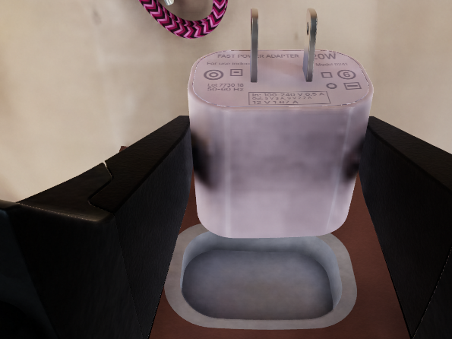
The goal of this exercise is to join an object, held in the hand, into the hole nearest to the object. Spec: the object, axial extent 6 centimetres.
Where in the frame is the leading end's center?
[272, 201]

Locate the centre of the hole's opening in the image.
[262, 273]

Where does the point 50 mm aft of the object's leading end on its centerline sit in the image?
[281, 48]

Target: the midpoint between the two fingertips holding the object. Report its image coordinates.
[276, 141]

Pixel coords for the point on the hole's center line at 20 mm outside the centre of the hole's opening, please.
[270, 234]

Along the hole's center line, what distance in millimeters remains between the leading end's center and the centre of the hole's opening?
20.7 mm

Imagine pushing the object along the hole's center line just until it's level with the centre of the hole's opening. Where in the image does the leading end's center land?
[264, 243]

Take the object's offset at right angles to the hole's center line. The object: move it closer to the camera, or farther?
Closer

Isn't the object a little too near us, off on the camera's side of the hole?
No

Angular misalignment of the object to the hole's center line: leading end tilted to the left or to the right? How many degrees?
Right, 5 deg

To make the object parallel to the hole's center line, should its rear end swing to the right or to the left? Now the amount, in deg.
Right, 5 deg
